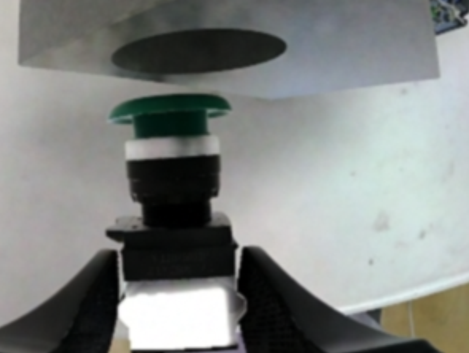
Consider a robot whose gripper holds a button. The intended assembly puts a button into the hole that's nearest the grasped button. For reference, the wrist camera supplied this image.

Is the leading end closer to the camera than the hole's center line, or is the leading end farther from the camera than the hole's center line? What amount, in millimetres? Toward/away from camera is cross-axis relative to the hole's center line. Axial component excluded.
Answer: 25 mm farther

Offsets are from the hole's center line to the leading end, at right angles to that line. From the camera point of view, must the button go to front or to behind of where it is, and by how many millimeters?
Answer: To front, 25 mm
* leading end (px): [170, 99]
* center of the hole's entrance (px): [199, 56]
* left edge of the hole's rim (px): [112, 62]
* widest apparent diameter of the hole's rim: 176 px
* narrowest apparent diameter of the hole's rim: 44 px
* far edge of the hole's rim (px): [197, 73]
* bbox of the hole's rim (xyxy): [111, 28, 286, 74]
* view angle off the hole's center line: 76°
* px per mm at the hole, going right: 4.0
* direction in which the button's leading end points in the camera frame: [-0.06, -1.00, 0.03]

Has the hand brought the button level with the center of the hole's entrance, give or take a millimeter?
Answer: no
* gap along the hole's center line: 7 mm
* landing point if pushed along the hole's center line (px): [168, 77]
